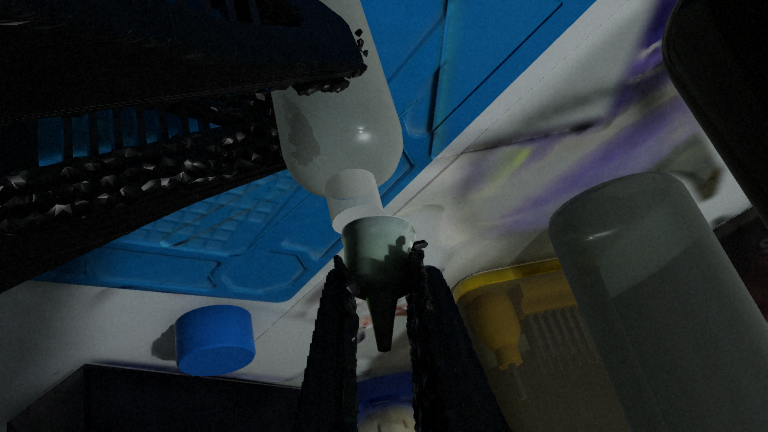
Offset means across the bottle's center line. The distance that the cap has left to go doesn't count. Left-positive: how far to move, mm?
3.3 mm
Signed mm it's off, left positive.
-3.3 mm
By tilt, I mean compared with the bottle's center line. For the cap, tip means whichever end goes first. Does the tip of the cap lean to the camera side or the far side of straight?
It leans to the camera side, by 5°.
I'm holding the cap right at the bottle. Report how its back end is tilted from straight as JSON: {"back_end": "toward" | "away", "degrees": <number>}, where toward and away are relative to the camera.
{"back_end": "away", "degrees": 5}
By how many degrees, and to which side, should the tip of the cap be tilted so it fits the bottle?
10° to the left
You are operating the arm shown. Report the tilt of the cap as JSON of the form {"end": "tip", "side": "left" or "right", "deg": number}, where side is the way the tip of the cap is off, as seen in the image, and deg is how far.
{"end": "tip", "side": "right", "deg": 10}
